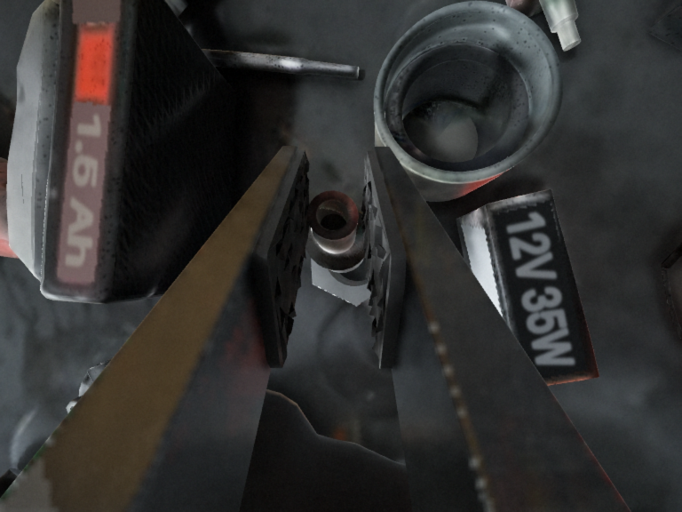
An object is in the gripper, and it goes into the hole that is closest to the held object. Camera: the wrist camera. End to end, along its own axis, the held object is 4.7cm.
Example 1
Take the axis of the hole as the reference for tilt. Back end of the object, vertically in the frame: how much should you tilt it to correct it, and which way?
8°, down

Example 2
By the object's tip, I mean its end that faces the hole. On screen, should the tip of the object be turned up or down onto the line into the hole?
up

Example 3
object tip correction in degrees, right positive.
3

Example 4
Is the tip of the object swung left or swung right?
It's swung left.

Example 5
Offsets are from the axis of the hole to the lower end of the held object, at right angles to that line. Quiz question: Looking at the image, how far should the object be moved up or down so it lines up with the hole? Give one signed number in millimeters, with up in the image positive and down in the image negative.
-3.6 mm

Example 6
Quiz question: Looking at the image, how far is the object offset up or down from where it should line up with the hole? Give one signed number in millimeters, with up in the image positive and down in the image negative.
+3.6 mm
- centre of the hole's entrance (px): (353, 256)
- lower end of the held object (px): (341, 247)
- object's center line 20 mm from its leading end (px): (338, 237)
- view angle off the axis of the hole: 3°
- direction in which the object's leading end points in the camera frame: [0.05, 0.14, 0.99]

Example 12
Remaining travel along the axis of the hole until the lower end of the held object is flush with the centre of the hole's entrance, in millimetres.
Unclear from nearly end-on: about 5 to 19 mm. A look from the side would help.
